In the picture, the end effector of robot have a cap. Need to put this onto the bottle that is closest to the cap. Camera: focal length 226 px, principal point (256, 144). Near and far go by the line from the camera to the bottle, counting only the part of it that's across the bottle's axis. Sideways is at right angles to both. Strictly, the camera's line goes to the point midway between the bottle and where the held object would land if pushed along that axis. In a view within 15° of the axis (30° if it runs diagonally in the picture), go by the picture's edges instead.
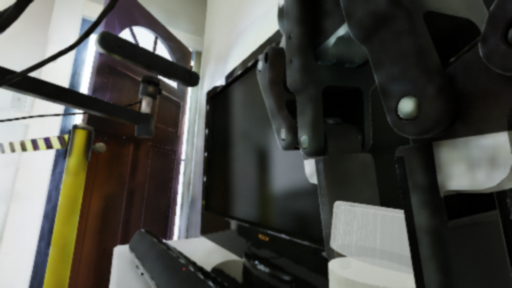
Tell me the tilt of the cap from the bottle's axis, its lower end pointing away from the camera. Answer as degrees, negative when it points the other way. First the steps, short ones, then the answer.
If it were straight, the cap would be seen about 76° from end-on
It's seen about 80° from end-on
Its rear end leans 80 - 76 = 4° away from the camera, so its lower end points towards the camera
Final answer: -4
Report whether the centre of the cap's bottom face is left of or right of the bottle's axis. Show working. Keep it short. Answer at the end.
Lower end at (384, 256), bottle at (372, 269)
Gap along the axis ≈ 3.9 mm
Pushed straight on, it lands at (385, 271)
Its miss has a component of 13.6 px right
Scale that way ≈ 4.06 px/mm
Offset = 13.6 / 4.06 = 3.3 mm
Final answer: Right
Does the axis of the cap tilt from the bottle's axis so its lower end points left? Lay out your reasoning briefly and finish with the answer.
Lower end at (384, 256)
10 mm back along its center line: (385, 220)
If it were straight, that would be at (381, 219)
The difference has a component of 4.1 px right
At about 3.95 px/mm, that's 4.1 / 3.95 = 1.0 mm
Its rear end leans asin(1.0 / 10) = 6° that way, so its lower end points left
Final answer: Yes
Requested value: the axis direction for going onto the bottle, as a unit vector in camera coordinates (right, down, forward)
[-0.02, 0.98, -0.18]
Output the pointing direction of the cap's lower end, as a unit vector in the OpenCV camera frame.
[-0.14, 0.97, -0.19]
